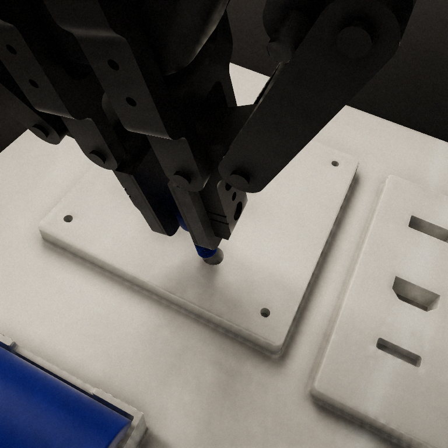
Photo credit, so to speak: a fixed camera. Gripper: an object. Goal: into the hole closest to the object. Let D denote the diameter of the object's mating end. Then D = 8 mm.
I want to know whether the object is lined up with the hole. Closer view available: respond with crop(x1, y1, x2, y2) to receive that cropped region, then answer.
crop(170, 210, 270, 310)
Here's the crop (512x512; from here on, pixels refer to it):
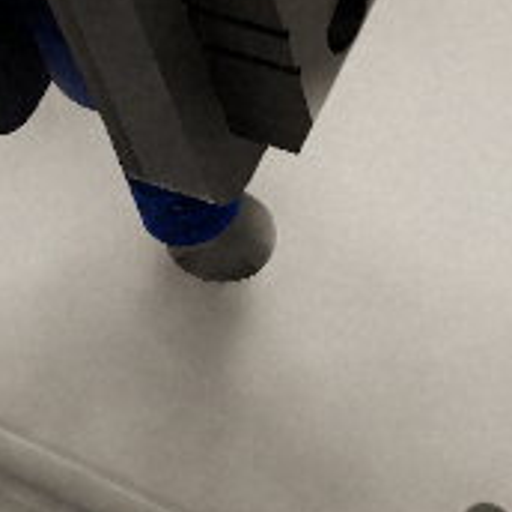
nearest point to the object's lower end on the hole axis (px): x=224, y=199
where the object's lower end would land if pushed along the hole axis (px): x=188, y=238
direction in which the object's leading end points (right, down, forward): [0.17, 0.61, 0.78]

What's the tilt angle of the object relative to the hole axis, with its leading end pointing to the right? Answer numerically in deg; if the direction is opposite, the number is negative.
+15

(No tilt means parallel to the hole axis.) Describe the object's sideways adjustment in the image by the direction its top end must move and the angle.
Right, 15°
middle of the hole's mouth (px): x=220, y=233

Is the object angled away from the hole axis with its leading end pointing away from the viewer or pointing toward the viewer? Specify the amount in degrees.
toward, 1°

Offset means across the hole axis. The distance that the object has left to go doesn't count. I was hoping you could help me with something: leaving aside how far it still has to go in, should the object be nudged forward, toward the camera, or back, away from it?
back

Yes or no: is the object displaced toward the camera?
Yes
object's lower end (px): x=191, y=205
